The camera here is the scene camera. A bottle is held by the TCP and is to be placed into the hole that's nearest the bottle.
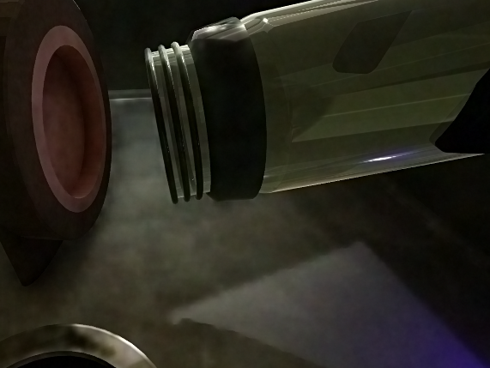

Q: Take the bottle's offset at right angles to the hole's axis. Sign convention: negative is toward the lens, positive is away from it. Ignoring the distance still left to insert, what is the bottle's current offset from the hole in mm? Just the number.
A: -5.7

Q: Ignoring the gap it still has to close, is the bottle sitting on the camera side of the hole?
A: Yes

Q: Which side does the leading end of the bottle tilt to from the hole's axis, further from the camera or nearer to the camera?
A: Nearer

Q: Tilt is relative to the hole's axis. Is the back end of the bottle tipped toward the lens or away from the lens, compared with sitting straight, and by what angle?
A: Away from the lens, 6°

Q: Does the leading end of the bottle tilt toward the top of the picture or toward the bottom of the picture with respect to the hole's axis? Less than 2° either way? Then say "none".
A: Down

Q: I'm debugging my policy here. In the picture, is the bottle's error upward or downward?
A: Downward

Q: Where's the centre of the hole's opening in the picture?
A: [80, 127]

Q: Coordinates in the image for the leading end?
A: [159, 132]

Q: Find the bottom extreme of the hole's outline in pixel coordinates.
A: [85, 196]

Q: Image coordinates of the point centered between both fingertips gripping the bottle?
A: [385, 113]

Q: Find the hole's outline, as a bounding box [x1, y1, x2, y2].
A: [42, 45, 102, 198]

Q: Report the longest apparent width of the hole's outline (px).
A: 153

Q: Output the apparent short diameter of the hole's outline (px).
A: 59

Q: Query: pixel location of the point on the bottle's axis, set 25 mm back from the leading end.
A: [218, 120]

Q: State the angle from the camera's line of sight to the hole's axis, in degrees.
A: 68

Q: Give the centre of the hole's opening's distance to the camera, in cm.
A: 13.7 cm

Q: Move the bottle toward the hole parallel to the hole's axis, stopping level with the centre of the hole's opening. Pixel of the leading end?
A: [75, 131]

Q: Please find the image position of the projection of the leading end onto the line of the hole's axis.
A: [161, 127]

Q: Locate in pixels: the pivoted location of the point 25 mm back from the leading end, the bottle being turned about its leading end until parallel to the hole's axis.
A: [219, 132]
